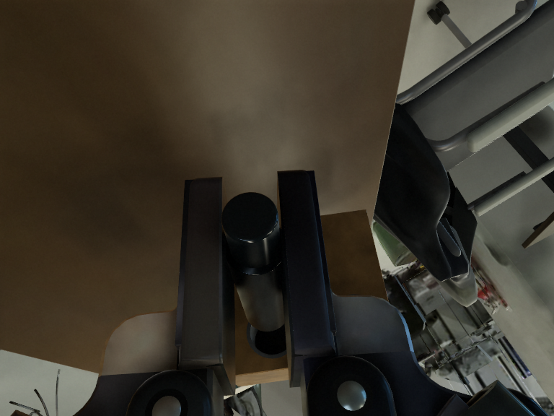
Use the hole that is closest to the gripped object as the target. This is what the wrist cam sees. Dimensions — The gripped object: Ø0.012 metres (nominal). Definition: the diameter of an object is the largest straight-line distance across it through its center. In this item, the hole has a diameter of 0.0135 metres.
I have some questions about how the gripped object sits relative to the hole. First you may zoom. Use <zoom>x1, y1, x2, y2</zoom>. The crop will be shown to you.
<zoom>190, 240, 340, 390</zoom>
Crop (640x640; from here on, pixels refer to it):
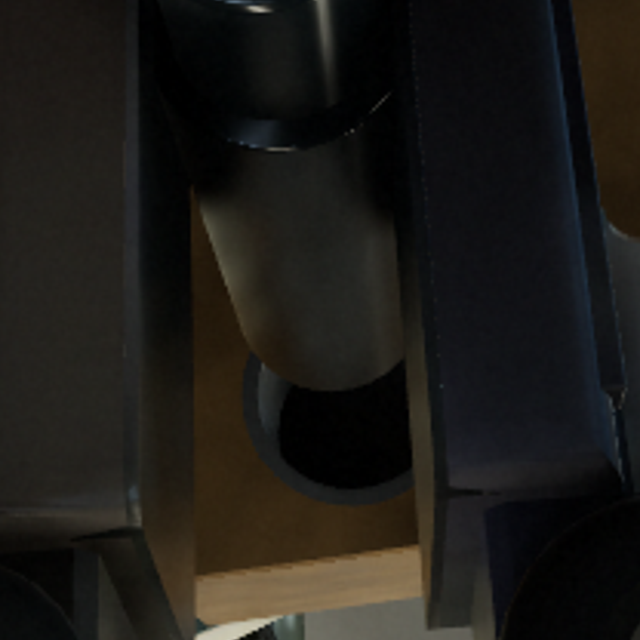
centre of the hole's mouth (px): (352, 390)
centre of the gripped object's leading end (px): (332, 297)
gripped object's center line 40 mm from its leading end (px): (283, 44)
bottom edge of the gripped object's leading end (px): (330, 392)
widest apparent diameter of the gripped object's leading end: 191 px
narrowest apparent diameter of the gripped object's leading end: 184 px

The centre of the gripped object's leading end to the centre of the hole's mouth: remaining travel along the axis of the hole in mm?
Can't tell exactly when looking along the axis: probably 5 to 20 mm. A look from the side would help.
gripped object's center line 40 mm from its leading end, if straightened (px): (263, 66)
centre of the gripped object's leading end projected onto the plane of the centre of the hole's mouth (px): (350, 360)

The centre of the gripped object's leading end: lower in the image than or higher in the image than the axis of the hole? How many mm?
higher, 2 mm

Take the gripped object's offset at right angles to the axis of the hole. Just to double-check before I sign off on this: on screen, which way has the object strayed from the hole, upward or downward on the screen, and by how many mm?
Upward, 2 mm

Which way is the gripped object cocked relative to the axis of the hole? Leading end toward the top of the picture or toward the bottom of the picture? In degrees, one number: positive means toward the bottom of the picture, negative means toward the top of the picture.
1

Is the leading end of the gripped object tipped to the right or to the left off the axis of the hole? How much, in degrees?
left, 1°

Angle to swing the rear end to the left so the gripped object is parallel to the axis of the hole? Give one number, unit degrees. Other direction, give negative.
1
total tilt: 2°
